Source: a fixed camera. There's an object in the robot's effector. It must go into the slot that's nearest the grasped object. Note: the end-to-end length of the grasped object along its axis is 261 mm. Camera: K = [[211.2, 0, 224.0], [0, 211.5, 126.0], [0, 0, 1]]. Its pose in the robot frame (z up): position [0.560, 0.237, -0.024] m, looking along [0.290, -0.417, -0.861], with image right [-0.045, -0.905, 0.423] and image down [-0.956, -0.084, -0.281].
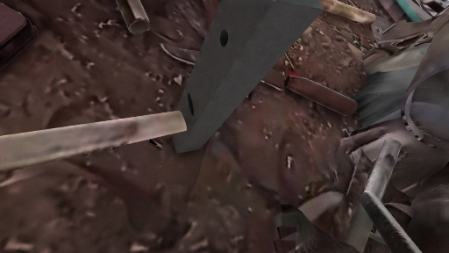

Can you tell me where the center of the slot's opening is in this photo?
[190, 104]
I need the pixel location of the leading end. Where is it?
[182, 120]
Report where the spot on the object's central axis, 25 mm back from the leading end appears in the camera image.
[145, 127]
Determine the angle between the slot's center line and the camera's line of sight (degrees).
69.9
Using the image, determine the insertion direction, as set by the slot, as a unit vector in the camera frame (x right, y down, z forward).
[0.87, -0.14, 0.47]
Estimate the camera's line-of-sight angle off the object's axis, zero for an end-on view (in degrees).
55.2
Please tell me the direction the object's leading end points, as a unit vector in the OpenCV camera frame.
[0.68, -0.17, 0.71]
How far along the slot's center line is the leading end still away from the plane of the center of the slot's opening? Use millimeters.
9 mm
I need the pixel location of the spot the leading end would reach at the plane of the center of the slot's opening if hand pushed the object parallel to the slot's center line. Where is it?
[195, 118]
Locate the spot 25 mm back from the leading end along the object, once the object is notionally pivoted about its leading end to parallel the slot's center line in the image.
[141, 125]
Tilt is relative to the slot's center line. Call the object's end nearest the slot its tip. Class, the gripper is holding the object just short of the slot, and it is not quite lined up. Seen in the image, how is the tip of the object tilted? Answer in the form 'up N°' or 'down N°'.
up 1.8°
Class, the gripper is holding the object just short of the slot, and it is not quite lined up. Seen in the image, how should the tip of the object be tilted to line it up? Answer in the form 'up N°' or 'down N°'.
down 1.8°
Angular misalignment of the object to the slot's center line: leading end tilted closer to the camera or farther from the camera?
Farther
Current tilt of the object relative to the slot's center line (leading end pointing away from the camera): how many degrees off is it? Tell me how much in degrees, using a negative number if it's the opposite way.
17.4
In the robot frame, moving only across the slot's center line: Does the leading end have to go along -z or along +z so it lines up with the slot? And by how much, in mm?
2 mm -z
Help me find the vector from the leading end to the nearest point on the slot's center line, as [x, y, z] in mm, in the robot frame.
[10.8, 2.6, -2.2]
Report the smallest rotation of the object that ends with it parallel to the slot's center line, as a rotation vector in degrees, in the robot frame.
[-16, -4, -7]
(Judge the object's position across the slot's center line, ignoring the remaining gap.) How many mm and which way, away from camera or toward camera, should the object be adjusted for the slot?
5 mm away from the camera.
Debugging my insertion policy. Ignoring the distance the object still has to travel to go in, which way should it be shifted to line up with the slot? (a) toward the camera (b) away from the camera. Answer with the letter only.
b
